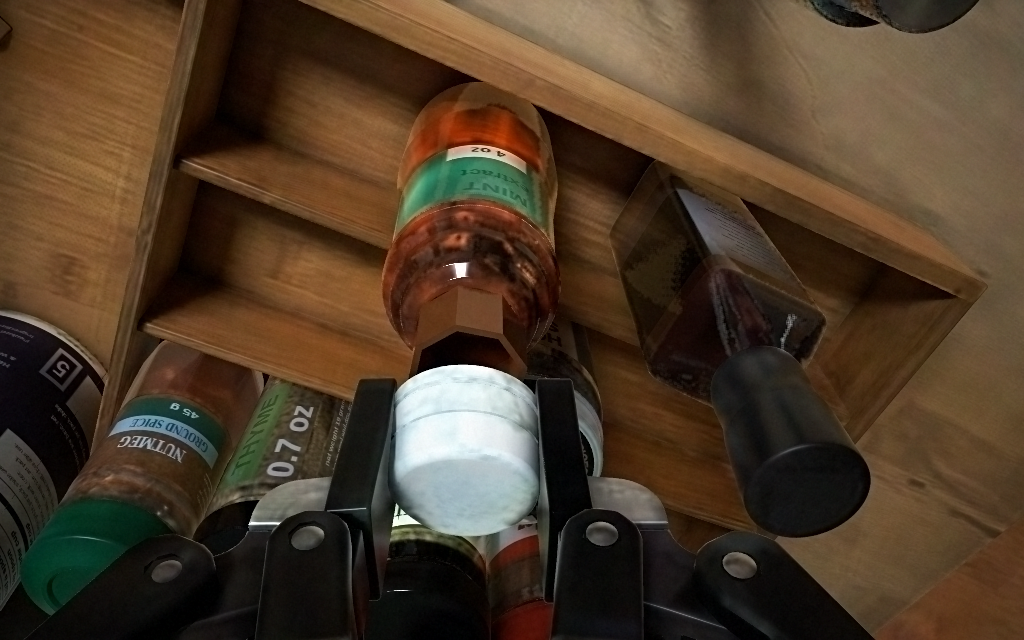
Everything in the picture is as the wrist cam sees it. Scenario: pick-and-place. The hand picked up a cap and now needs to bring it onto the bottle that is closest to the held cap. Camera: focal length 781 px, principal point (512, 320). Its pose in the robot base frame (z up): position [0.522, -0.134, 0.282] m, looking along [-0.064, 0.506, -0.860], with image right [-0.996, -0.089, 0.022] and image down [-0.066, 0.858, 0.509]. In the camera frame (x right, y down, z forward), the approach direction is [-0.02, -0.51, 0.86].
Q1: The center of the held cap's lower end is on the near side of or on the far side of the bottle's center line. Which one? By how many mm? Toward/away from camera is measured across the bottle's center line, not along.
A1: far side, 4.0 mm
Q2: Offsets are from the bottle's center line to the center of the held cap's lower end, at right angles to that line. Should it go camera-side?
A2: Yes.
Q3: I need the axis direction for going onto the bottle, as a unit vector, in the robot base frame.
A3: [0.00, 0.00, -1.00]
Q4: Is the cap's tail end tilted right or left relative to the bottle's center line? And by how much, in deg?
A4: right, 0.7 degrees
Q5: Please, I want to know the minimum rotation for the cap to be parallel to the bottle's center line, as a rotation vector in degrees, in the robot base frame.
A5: [13, 1, 0]
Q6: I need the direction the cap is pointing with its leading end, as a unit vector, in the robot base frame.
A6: [0.02, -0.22, -0.98]
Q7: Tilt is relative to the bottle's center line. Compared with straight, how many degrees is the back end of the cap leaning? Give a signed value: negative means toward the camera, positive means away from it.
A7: +12.7°
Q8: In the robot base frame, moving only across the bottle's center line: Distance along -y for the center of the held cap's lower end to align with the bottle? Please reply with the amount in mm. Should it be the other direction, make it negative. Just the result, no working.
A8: 4.0
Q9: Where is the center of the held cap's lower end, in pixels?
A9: (466, 413)
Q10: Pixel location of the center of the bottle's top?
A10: (466, 376)
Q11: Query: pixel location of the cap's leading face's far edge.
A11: (463, 459)
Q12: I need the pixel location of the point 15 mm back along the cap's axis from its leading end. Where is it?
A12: (464, 476)
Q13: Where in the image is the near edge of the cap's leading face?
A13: (469, 361)
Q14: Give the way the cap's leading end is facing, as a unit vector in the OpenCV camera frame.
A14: [-0.02, -0.69, 0.73]
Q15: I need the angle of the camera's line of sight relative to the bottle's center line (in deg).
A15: 34.8 degrees
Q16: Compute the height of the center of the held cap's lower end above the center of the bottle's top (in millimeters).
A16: 6.9 mm
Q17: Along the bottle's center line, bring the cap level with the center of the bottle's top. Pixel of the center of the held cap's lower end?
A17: (467, 392)
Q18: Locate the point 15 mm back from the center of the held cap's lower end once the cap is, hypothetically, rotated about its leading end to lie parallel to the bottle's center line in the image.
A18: (463, 464)
